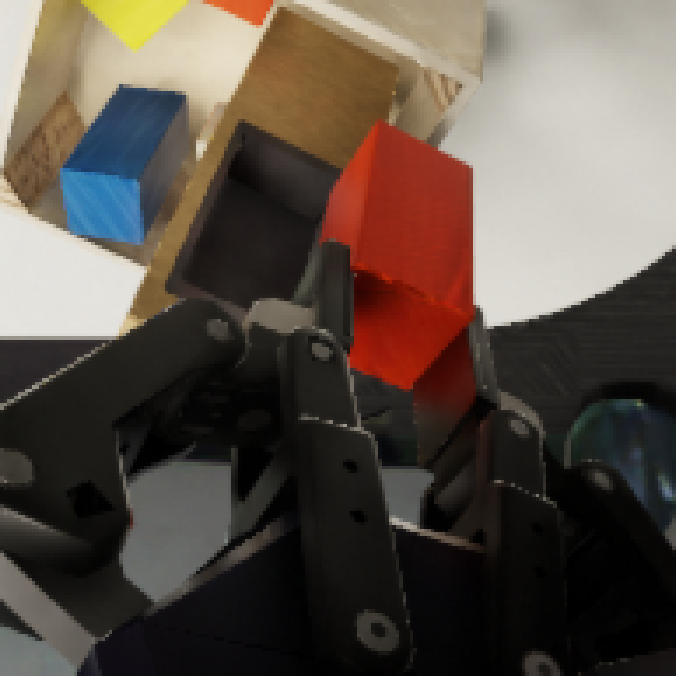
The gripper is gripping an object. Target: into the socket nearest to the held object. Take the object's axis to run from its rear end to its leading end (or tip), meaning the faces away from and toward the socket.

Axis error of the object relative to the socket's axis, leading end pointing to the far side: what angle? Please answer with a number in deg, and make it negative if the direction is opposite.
-2.6
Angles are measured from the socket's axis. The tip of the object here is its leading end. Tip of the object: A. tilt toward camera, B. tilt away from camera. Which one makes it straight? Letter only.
B
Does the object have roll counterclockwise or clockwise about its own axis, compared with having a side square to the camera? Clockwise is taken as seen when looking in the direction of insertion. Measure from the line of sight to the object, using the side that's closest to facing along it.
Counterclockwise
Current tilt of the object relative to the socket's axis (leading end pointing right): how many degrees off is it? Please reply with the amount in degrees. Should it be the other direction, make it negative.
-0.1
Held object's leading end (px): (365, 286)
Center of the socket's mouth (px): (271, 225)
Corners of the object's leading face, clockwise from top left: (328, 194), (419, 238), (408, 393), (296, 346)
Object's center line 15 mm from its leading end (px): (394, 246)
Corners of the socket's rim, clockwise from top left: (244, 132), (345, 182), (305, 337), (179, 279)
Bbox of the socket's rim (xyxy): [179, 132, 345, 337]
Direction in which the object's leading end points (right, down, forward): [-0.49, 0.66, 0.57]
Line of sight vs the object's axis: 51.3°
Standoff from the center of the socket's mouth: 2.8 mm
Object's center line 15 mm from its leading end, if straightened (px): (393, 248)
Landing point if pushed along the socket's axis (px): (360, 292)
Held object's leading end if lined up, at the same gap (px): (275, 218)
